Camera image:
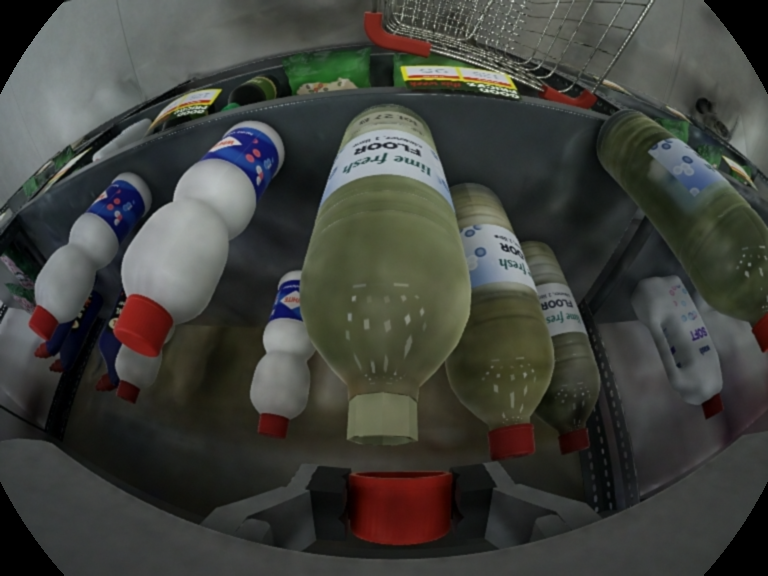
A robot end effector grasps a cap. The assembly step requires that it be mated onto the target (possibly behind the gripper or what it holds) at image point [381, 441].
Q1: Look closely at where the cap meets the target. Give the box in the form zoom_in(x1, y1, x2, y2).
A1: zoom_in(320, 370, 510, 560)
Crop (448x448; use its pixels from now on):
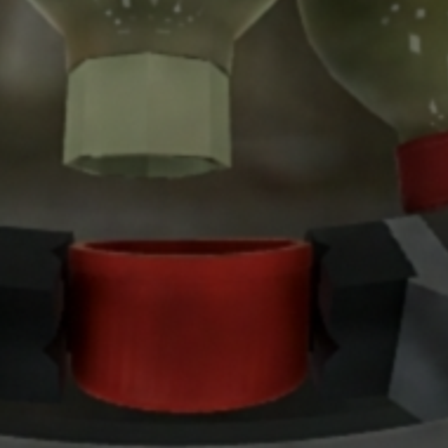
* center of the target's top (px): (145, 167)
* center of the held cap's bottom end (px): (190, 246)
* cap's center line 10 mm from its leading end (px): (190, 319)
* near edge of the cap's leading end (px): (195, 256)
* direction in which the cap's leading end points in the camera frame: [0.01, -0.85, 0.53]

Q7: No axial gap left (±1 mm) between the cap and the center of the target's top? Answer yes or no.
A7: no
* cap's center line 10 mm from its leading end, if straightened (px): (189, 320)

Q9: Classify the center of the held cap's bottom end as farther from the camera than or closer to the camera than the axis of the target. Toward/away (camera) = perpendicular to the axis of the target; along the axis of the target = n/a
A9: closer

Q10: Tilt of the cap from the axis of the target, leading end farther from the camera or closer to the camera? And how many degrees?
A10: 7 degrees closer

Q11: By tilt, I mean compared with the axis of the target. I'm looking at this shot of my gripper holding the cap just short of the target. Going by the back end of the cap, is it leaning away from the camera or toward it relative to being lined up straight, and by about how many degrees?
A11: Away from the camera, 7°

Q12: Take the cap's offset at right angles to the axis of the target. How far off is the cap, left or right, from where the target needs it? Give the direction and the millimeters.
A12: 6.3 mm right

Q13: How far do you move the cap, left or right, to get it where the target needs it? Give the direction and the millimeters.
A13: 6.3 mm left
